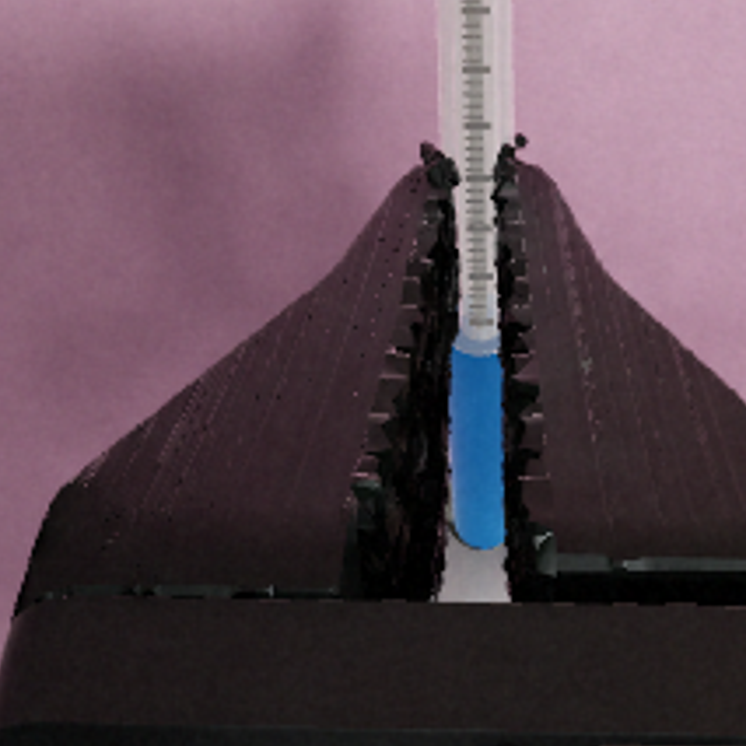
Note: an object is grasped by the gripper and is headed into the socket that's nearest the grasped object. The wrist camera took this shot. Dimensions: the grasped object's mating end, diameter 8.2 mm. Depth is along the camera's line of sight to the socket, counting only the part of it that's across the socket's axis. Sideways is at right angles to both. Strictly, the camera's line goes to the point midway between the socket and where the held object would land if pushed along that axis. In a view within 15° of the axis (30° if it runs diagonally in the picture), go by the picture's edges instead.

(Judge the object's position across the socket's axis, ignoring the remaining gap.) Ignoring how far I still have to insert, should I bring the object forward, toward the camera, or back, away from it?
I should bring it back.

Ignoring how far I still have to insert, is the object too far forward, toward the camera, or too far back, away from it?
It's too far forward.

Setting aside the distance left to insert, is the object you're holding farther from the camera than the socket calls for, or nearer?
Nearer

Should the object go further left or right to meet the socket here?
left

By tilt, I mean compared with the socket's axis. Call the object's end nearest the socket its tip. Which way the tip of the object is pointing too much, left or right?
It points too much to the right.

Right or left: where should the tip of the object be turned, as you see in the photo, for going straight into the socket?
left

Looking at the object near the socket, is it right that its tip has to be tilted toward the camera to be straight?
No
